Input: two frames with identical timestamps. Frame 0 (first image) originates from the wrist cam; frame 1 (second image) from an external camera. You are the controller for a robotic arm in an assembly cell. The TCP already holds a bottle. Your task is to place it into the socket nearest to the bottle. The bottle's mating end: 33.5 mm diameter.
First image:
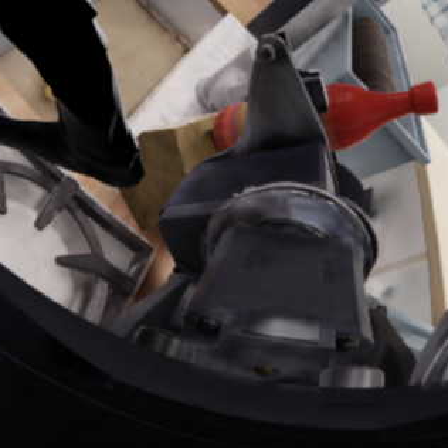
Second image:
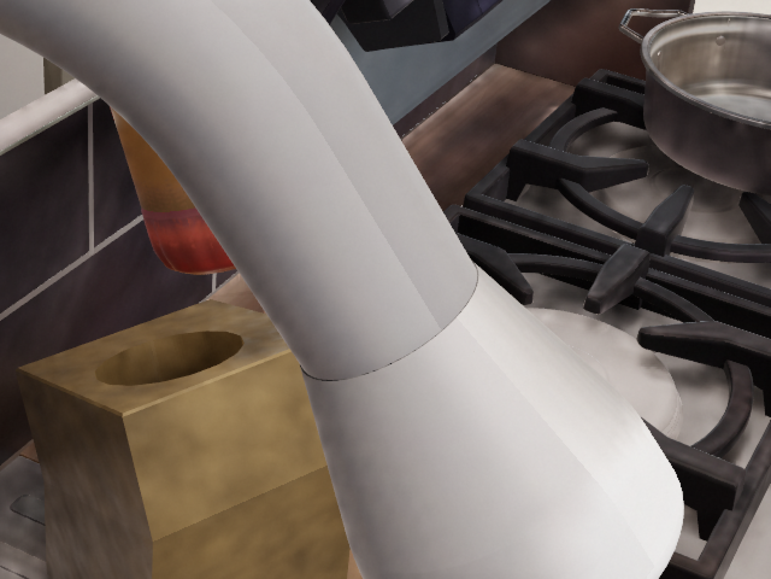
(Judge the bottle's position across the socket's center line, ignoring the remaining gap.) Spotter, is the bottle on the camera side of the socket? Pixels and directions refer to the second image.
Yes
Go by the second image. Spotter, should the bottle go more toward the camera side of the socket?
No
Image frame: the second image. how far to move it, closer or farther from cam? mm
farther, 7.1 mm
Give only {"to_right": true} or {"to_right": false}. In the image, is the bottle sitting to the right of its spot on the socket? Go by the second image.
{"to_right": true}
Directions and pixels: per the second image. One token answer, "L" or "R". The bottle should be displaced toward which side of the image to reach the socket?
L
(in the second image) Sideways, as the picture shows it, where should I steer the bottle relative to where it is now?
Further left
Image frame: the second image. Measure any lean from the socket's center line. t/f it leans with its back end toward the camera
true
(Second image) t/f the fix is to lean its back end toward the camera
false
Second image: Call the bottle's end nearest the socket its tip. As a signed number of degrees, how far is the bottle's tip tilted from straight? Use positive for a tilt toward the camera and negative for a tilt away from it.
-2.8°
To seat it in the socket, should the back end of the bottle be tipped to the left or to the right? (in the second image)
right
